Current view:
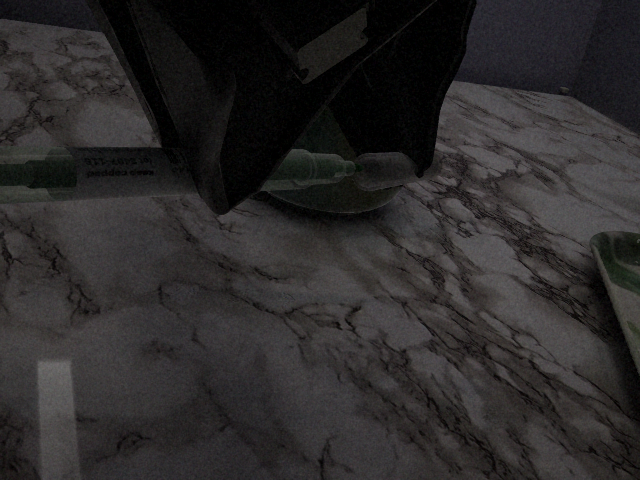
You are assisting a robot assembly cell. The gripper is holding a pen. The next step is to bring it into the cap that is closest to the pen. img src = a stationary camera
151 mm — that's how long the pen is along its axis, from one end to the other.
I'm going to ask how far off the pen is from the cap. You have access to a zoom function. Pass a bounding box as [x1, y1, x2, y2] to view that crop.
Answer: [280, 130, 400, 250]
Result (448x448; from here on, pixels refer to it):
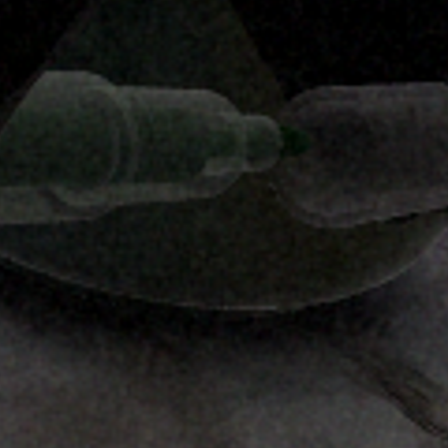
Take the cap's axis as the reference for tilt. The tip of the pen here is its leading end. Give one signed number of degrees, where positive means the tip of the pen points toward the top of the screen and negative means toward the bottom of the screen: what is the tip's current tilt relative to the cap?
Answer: -3
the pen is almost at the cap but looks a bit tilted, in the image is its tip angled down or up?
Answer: its tip is angled down.
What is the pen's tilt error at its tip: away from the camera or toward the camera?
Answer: The tip is off by 4° toward the camera.
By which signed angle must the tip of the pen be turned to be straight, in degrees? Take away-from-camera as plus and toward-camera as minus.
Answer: +4°
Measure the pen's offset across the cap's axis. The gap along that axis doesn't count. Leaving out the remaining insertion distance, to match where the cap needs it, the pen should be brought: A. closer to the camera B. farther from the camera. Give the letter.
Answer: B
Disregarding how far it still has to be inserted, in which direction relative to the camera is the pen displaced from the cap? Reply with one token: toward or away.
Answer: toward
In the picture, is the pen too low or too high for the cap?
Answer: It's too high in the picture.
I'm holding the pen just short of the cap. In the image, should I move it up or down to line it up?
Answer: down
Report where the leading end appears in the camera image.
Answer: (310, 141)
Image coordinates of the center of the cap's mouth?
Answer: (326, 158)
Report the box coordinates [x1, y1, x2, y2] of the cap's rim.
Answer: [276, 101, 377, 214]
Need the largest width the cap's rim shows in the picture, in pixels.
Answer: 115 px
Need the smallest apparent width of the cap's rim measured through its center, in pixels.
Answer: 100 px
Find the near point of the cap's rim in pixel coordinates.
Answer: (377, 151)
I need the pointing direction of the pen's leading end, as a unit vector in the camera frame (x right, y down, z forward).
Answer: [0.60, -0.08, 0.80]
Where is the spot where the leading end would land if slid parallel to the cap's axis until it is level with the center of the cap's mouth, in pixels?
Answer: (346, 137)
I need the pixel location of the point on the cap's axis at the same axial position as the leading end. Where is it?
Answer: (290, 162)
